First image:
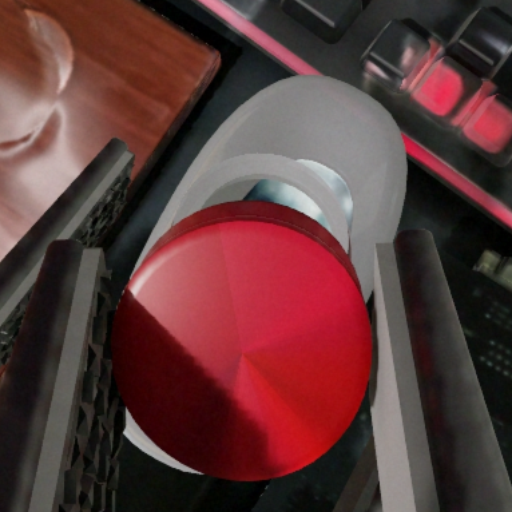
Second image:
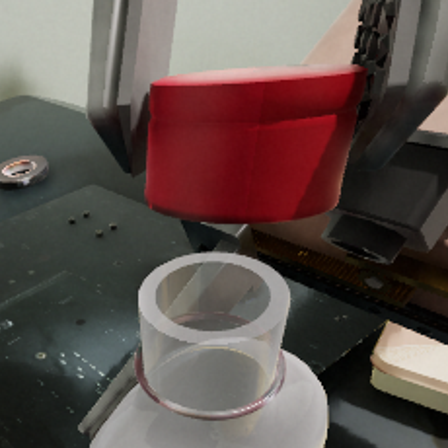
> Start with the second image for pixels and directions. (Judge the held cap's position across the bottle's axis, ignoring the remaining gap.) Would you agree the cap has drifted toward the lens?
No
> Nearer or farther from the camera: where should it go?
nearer
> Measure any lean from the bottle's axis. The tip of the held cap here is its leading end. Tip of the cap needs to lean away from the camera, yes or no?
Yes
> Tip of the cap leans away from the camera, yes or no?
No
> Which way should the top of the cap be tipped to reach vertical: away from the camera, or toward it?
toward
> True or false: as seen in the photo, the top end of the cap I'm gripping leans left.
False
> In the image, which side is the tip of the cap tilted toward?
Left
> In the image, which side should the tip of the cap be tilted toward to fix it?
Right
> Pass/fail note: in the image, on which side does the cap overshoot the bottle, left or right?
Right
